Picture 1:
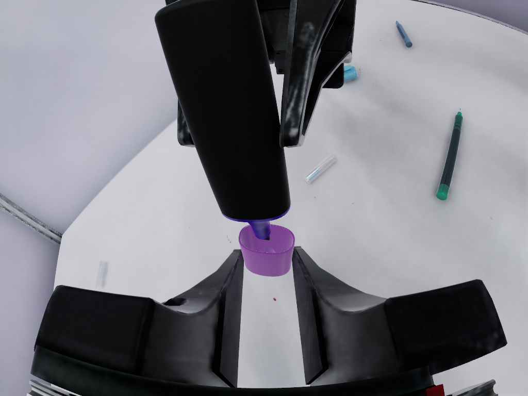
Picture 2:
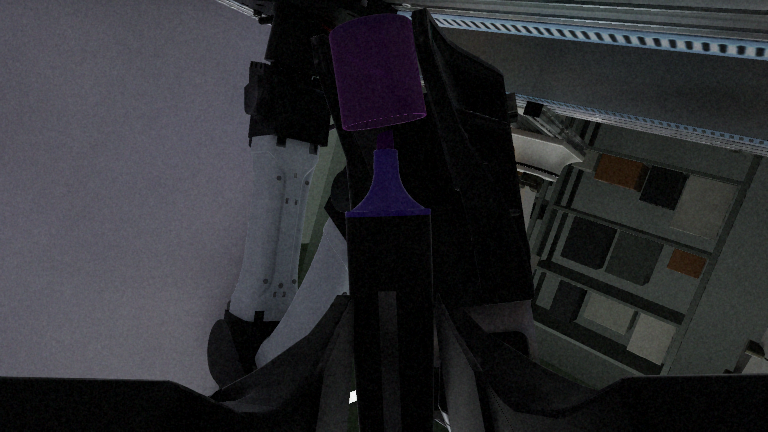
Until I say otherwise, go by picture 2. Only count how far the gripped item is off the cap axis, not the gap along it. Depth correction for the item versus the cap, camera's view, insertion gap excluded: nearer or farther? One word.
nearer
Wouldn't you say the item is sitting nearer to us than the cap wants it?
No
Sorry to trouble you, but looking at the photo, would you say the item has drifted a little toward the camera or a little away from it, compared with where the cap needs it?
away
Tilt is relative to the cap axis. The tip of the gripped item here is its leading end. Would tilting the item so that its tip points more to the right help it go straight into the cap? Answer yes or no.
no
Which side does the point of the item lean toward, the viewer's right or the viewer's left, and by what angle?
The viewer's right, 7°
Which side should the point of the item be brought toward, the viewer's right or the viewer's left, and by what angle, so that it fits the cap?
The viewer's left, 7°
